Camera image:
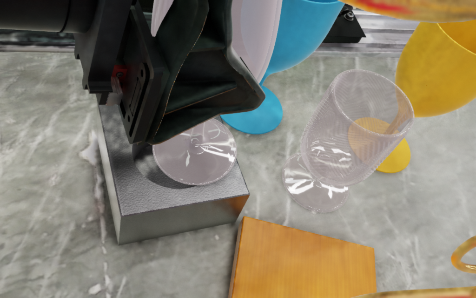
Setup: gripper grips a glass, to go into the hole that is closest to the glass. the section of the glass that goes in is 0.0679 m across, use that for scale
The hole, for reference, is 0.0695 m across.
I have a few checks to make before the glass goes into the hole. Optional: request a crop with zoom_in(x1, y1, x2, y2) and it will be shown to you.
zoom_in(50, 0, 290, 240)
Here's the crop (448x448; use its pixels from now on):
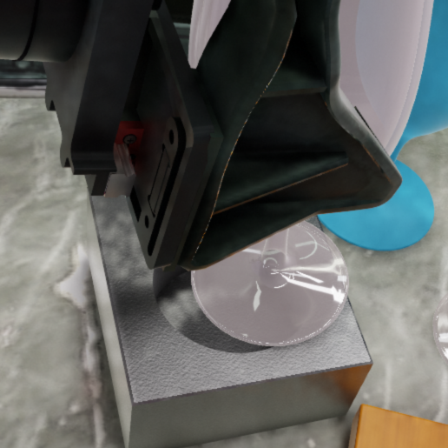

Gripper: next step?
Tilt the glass's upper end 4 degrees to the right and 3 degrees further from the camera, pivoting on its lower end. Shift the glass 14 mm to the left and 3 mm nearer to the camera. Then push it straight in.
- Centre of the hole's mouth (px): [234, 283]
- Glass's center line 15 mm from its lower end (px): [273, 258]
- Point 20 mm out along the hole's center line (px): [241, 255]
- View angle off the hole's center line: 36 degrees
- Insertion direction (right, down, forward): [-0.24, 0.57, 0.78]
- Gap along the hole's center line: 6 mm
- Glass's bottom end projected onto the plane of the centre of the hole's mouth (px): [268, 285]
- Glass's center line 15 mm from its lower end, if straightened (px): [276, 257]
